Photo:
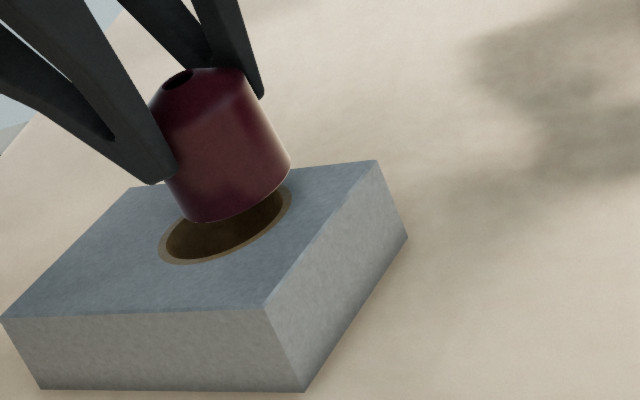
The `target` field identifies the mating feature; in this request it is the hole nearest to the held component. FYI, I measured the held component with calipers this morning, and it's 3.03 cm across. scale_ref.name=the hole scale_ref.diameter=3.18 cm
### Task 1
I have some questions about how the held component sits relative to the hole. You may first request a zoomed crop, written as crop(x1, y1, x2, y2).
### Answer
crop(80, 10, 390, 320)
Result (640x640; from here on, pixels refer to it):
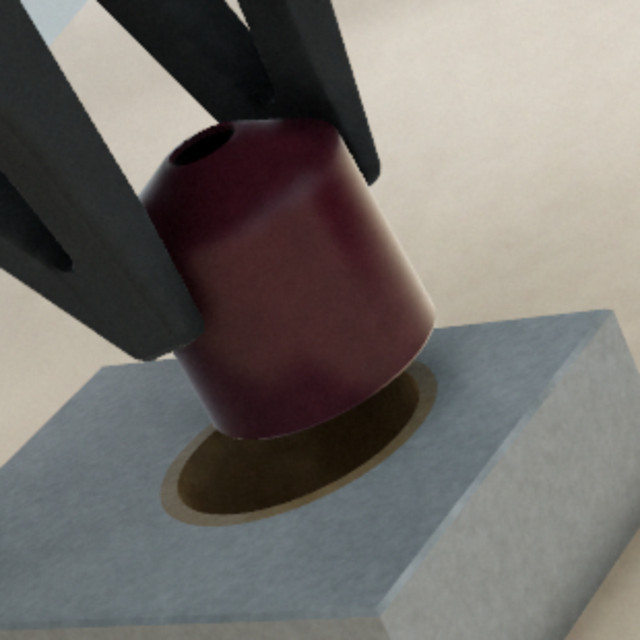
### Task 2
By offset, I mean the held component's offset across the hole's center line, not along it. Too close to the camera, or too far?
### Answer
Too far.
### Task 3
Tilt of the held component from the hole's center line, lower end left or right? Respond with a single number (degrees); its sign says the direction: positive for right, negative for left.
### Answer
4
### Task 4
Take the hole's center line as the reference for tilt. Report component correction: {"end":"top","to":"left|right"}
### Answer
{"end":"top","to":"right"}
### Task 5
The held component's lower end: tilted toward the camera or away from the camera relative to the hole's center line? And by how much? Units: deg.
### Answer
away, 2°
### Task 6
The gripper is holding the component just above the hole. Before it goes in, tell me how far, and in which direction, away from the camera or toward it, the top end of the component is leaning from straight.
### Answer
2 degrees, toward the camera
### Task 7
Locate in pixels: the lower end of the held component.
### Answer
(323, 364)
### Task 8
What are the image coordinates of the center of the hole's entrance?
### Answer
(297, 437)
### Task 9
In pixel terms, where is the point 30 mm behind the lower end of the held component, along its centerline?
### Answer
(208, 157)
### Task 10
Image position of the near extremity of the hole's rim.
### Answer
(320, 488)
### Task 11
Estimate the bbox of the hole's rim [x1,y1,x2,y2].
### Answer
[177, 366, 419, 515]
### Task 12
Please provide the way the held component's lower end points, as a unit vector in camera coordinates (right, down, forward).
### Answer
[0.41, 0.79, 0.45]
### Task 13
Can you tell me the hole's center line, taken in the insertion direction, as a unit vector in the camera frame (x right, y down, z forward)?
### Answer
[0.36, 0.83, 0.42]
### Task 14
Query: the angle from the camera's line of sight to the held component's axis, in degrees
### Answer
66°
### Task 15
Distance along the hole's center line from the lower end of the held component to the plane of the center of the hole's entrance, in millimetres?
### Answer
6.1 mm
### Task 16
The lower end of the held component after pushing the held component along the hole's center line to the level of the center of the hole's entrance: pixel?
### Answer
(342, 405)
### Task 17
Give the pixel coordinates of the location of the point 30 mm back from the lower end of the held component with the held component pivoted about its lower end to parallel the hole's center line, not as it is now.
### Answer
(222, 148)
